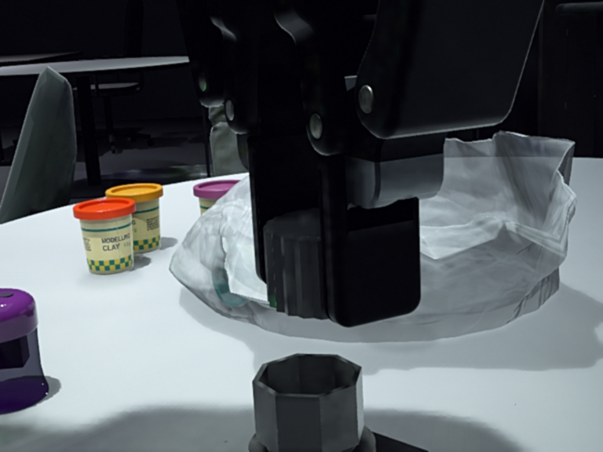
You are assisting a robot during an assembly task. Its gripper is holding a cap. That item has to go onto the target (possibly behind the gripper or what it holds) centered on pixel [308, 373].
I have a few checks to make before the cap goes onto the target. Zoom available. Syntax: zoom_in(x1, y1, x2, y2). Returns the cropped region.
zoom_in(170, 122, 500, 452)
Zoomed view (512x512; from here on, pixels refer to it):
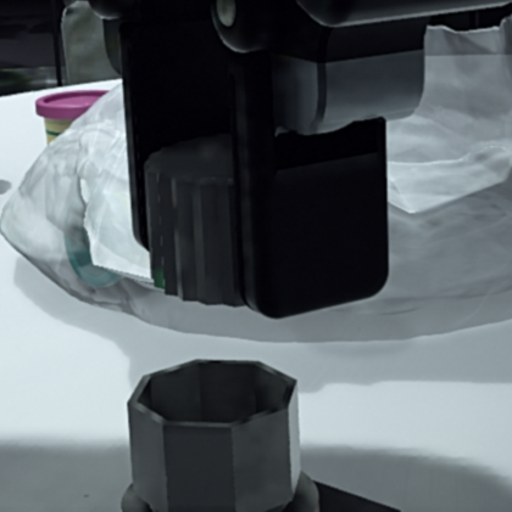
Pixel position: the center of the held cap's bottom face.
[257, 270]
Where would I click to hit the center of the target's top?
[213, 390]
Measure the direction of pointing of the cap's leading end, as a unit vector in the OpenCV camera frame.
[0.06, 0.97, 0.23]
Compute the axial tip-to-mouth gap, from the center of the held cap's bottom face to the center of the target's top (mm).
20.1 mm
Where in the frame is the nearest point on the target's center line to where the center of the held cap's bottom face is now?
[207, 271]
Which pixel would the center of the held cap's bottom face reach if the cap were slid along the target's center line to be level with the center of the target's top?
[262, 391]
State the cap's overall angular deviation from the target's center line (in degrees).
1 degree
